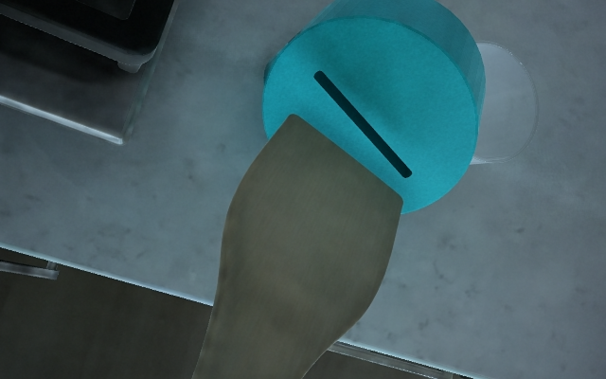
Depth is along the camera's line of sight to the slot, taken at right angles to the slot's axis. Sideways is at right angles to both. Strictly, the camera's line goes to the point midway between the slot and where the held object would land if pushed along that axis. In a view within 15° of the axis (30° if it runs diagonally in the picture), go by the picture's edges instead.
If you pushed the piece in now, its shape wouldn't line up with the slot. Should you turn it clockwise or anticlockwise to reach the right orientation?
Turn it clockwise.
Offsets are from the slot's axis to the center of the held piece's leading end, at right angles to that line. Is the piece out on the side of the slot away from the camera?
Yes
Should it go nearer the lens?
Yes
